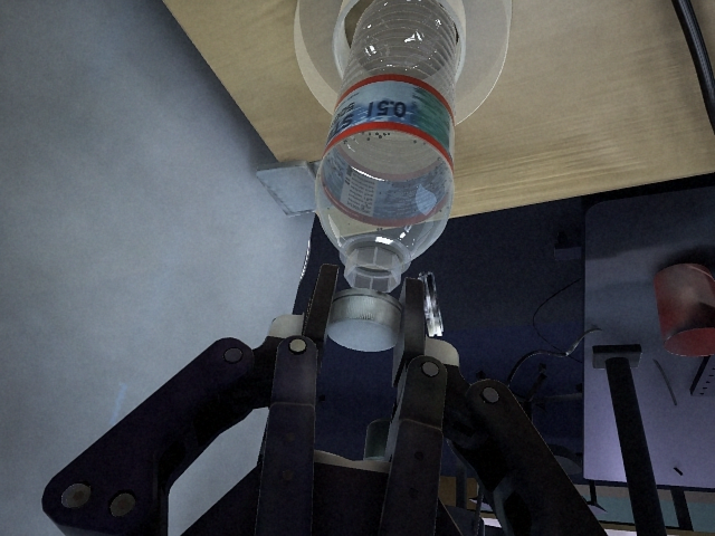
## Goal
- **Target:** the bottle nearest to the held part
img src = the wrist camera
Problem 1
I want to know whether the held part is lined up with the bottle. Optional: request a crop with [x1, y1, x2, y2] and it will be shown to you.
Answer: [290, 190, 450, 350]
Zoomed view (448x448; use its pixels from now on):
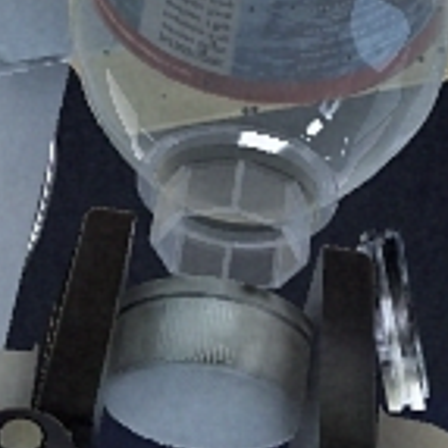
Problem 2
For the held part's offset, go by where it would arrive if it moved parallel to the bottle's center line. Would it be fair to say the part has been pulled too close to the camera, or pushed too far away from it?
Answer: pulled
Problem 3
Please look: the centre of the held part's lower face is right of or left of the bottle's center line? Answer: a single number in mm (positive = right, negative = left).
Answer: -1
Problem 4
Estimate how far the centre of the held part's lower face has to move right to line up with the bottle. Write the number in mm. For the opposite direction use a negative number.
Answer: 1
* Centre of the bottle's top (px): (228, 251)
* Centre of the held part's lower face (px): (213, 331)
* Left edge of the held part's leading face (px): (109, 316)
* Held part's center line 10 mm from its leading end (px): (203, 397)
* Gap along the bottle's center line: 16 mm
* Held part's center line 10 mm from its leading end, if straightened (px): (204, 397)
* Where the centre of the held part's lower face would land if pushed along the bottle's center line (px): (227, 231)
